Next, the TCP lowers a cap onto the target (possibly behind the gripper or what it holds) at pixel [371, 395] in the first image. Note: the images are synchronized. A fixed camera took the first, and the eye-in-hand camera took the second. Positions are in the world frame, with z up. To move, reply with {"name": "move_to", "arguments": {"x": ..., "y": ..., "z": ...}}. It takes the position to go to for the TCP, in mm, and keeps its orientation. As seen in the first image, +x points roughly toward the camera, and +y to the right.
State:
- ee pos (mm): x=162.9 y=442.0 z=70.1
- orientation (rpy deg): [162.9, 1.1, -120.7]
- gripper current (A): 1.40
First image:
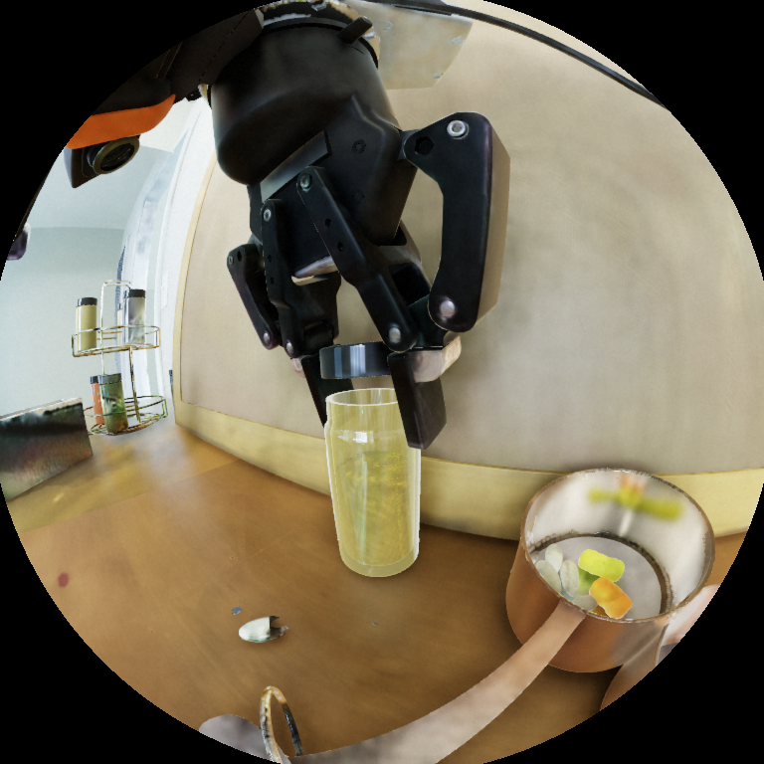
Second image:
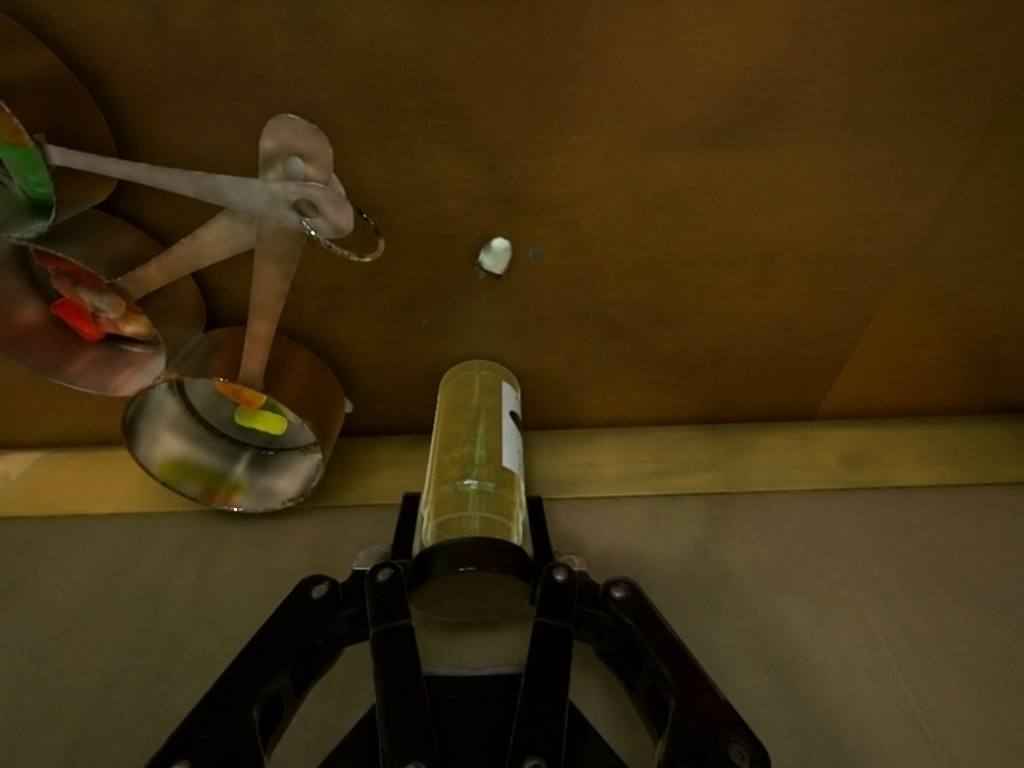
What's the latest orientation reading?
[162.9, 1.1, -120.7]
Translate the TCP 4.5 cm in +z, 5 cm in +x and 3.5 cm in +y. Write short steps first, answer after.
Now at x=162.9 y=442.0 z=70.1
Move by x=50.0 y=35.0 z=45.0
x: 162.9 + 50.0 = 212.9
y: 442.0 + 35.0 = 477.0
z: 70.1 + 45.0 = 115.1
So: {"name": "move_to", "arguments": {"x": 212.9, "y": 477.0, "z": 115.1}}
